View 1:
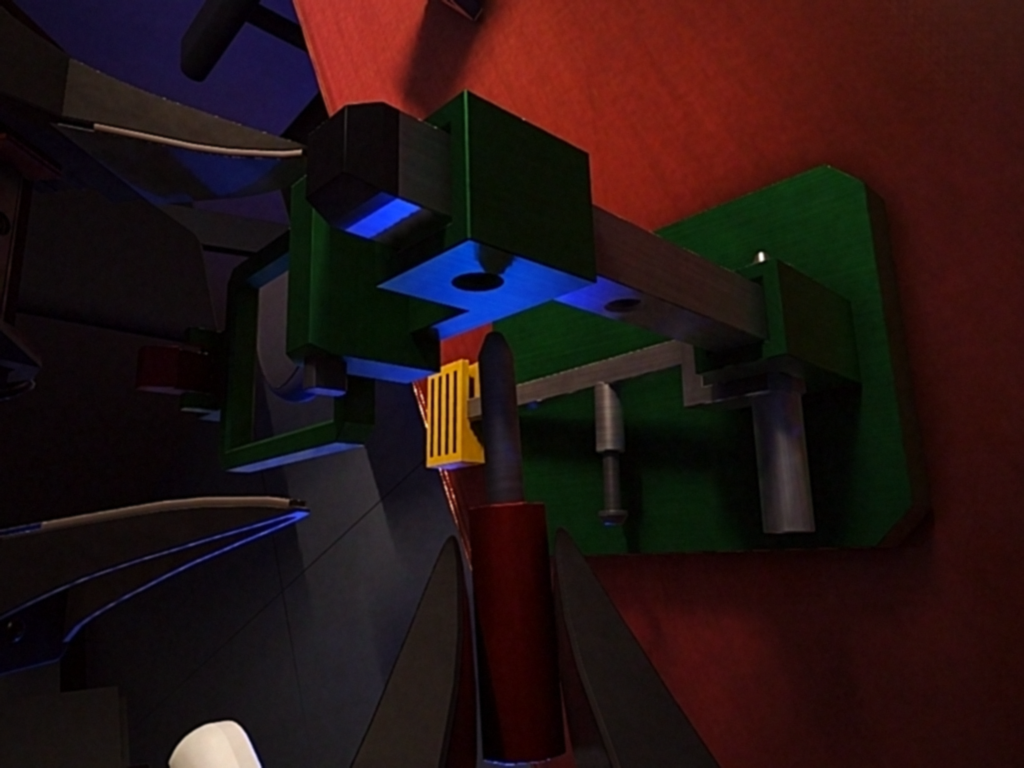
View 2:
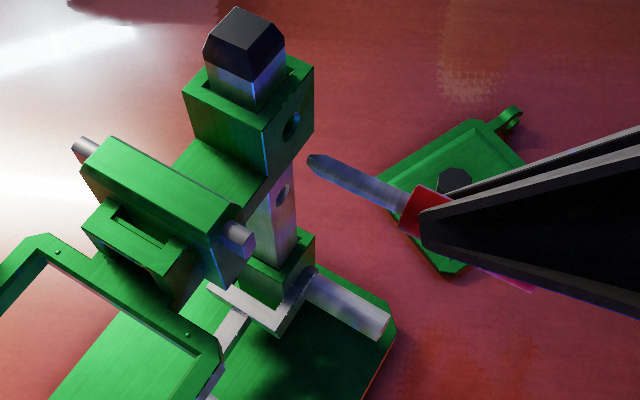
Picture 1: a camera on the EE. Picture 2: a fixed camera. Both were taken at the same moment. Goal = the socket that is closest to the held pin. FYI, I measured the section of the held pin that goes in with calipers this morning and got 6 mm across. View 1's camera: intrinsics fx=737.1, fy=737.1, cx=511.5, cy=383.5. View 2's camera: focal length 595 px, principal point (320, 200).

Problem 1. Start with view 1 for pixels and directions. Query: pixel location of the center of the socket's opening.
(477, 281)
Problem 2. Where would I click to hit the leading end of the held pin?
(494, 333)
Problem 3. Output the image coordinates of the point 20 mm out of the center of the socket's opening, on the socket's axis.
(481, 401)
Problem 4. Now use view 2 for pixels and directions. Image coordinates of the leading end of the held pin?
(307, 158)
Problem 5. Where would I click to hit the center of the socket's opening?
(290, 126)
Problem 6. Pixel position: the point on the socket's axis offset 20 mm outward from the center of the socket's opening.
(356, 160)
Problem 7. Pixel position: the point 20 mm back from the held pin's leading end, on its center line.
(375, 190)
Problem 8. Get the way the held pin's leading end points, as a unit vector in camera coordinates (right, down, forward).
[-0.88, -0.43, 0.22]
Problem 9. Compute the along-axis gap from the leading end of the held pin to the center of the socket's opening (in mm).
7.1
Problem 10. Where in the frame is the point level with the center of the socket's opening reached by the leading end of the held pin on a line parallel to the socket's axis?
(285, 147)
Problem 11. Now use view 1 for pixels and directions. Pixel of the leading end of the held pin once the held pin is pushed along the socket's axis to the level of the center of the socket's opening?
(492, 293)
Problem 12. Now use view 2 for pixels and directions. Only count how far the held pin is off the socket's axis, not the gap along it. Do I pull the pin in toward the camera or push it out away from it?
Pull it in toward the camera, 3.7 mm.
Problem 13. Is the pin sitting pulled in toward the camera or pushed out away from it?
Pushed out away from the camera, 3.7 mm.
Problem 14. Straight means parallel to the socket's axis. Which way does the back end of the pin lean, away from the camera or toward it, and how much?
Away from the camera, 2 degrees.
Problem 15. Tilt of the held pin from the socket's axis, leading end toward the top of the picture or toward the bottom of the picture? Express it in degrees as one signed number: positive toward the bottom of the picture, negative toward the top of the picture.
+2
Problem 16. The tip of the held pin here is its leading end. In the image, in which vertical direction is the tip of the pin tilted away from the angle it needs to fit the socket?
Down
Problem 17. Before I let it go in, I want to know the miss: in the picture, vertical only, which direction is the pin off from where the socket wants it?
Down
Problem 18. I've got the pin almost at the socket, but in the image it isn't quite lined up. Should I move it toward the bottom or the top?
top
